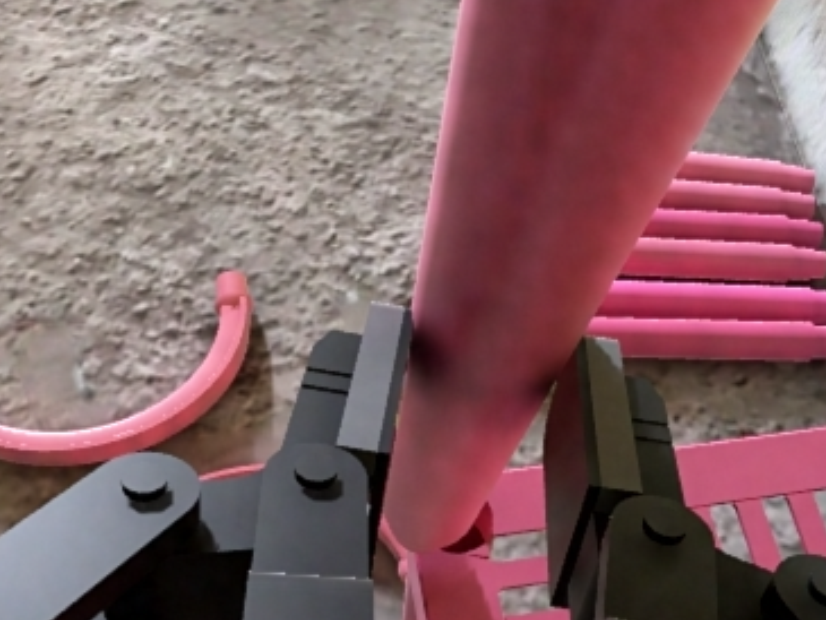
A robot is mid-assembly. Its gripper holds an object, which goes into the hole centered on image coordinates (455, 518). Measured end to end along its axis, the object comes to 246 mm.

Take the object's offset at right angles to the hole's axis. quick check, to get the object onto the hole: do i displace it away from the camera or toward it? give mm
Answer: away from the camera, 4.3 mm
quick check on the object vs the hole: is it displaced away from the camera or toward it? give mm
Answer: toward the camera, 4.3 mm
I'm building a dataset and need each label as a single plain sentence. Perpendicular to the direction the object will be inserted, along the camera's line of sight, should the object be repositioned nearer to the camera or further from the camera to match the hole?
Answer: It should be repositioned further from the camera.
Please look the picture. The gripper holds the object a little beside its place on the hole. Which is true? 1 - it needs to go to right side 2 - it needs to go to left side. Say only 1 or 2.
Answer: 1
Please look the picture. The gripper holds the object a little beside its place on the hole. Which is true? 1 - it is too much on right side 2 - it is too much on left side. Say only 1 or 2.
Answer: 2
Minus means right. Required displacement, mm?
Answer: -9.1 mm
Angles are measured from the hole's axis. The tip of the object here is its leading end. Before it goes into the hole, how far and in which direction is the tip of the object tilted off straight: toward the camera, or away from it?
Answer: 10° away from the camera
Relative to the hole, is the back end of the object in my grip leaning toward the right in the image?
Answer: Yes
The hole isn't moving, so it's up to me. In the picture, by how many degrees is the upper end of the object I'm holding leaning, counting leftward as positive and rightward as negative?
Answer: -3°
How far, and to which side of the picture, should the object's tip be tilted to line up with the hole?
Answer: 3° to the right
